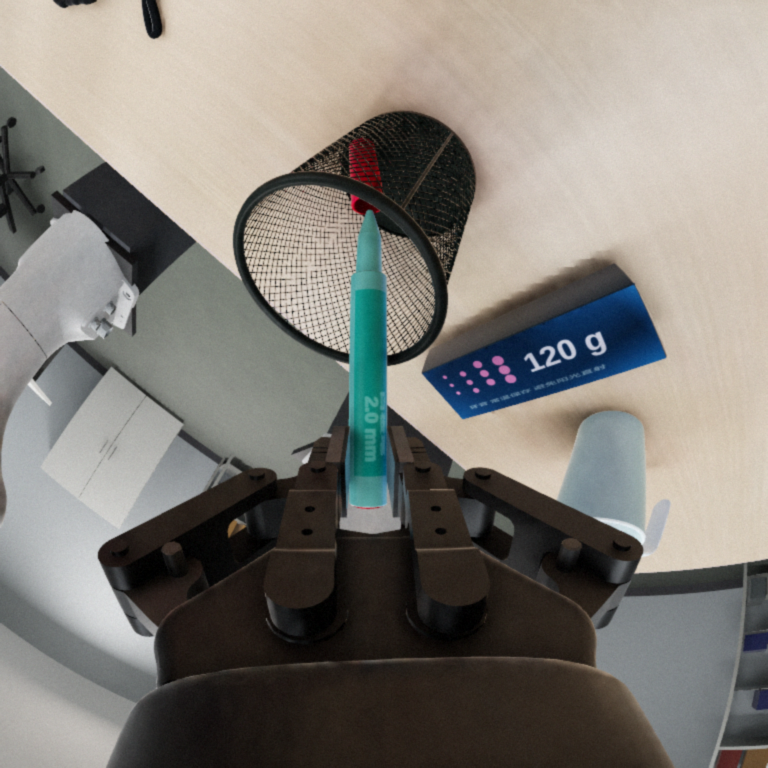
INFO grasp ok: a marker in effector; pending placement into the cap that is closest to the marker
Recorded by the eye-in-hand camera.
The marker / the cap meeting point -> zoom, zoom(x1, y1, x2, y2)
zoom(320, 160, 420, 260)
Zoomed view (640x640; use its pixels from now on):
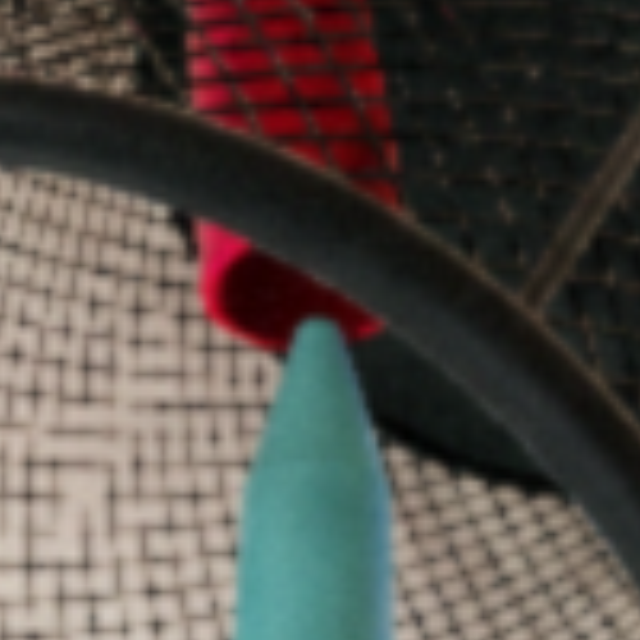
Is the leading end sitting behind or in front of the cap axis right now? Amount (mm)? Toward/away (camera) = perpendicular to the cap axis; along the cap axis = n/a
0 mm
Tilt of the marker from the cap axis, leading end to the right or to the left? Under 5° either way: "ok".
Right
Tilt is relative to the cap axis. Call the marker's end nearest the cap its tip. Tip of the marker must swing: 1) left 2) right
1
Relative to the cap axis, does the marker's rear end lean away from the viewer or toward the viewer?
Away
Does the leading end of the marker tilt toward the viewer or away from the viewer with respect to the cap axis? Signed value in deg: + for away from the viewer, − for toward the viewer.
-5
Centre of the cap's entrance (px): (309, 289)
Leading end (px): (318, 325)
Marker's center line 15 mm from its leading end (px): (316, 496)
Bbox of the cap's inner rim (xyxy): [218, 231, 400, 343]
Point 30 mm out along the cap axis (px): (348, 618)
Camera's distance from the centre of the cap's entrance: 18.8 cm
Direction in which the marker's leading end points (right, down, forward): [0.00, -0.99, 0.10]
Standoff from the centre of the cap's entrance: 3 mm
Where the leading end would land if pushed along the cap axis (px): (314, 292)
